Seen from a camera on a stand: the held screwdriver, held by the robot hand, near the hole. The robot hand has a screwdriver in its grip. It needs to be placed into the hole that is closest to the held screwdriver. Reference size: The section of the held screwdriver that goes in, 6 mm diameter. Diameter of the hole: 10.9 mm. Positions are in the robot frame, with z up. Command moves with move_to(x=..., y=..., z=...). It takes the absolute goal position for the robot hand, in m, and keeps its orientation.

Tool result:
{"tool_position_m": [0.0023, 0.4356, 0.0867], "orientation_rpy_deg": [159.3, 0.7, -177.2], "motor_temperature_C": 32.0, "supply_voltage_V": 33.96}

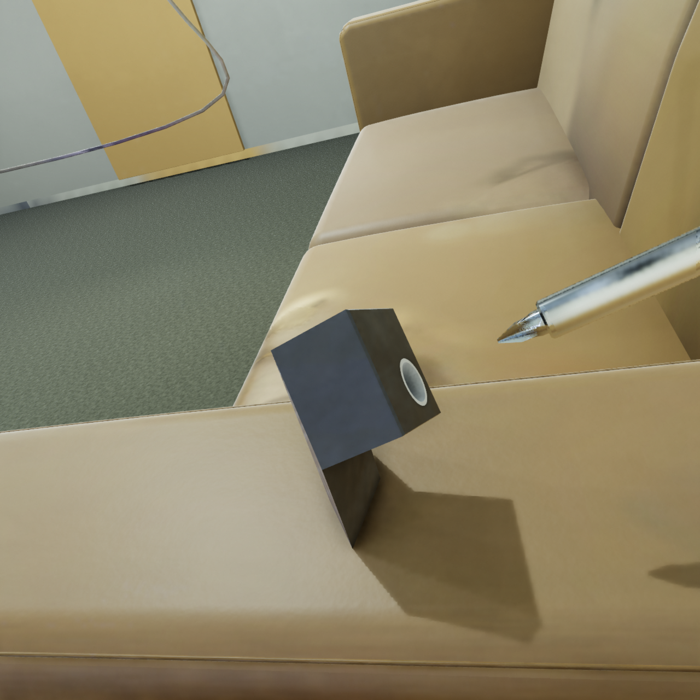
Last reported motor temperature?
32.0 C
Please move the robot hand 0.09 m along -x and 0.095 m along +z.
move_to(x=-0.0877, y=0.4356, z=0.1817)
